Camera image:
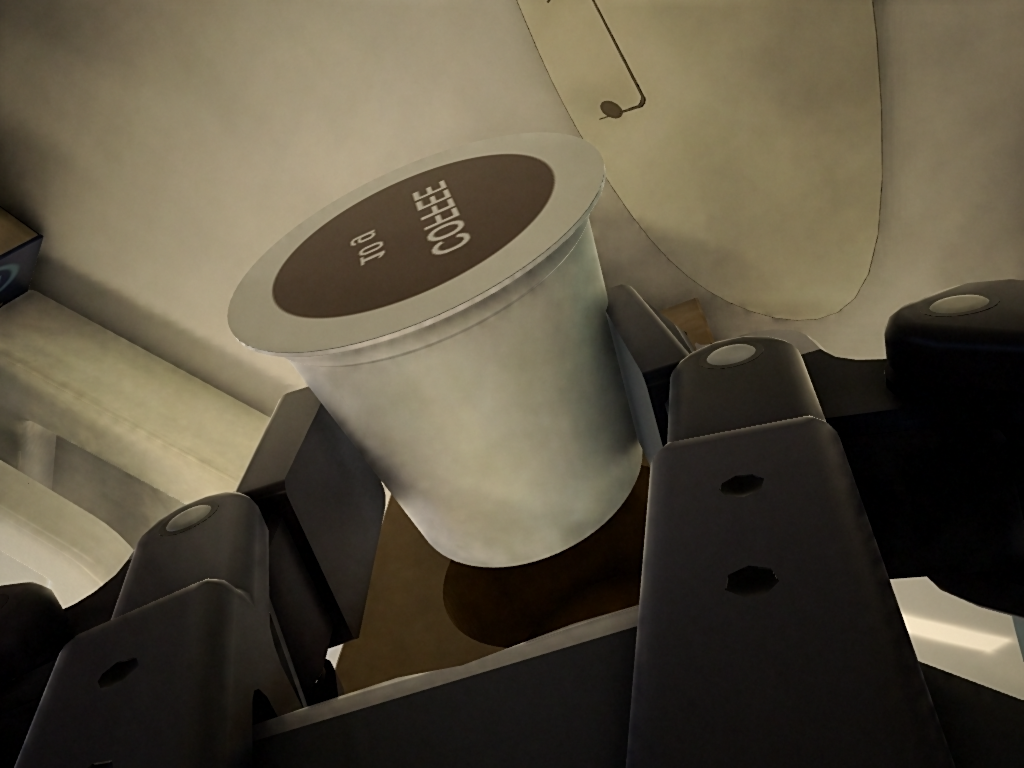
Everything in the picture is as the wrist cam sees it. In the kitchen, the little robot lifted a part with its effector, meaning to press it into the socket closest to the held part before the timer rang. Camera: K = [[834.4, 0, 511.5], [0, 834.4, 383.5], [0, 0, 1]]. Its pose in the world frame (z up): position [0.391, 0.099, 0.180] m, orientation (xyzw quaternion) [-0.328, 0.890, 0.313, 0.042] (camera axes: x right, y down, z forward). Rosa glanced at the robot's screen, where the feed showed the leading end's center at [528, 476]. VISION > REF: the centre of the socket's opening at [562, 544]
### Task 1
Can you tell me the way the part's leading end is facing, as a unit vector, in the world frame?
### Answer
[-0.81, 0.58, -0.13]

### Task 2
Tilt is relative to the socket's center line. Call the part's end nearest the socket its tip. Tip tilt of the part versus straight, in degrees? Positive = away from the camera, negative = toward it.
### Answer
+9°

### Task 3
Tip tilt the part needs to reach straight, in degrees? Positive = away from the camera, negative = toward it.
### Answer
-9°

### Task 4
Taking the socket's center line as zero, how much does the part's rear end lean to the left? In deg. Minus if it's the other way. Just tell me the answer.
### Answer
-1

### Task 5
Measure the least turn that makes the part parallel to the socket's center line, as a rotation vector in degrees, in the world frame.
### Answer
[4, 6, 5]

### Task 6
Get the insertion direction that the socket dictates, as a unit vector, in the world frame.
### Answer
[-0.87, 0.50, 0.00]

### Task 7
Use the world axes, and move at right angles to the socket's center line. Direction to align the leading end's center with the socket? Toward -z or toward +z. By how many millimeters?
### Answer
+z, 0.4 mm

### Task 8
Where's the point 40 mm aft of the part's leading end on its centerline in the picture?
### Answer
[425, 258]

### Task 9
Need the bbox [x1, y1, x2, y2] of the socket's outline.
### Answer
[443, 462, 690, 647]

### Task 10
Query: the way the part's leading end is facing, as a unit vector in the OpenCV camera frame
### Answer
[0.35, 0.77, 0.54]

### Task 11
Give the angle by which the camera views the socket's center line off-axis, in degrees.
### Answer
55°

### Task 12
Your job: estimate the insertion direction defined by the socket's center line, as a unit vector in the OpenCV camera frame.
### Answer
[0.40, 0.82, 0.41]

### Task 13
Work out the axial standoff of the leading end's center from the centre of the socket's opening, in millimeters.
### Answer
13.9 mm

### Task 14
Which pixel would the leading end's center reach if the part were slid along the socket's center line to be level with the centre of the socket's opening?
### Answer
[561, 543]

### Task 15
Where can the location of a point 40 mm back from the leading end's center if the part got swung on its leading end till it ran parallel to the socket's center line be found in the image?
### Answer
[414, 247]
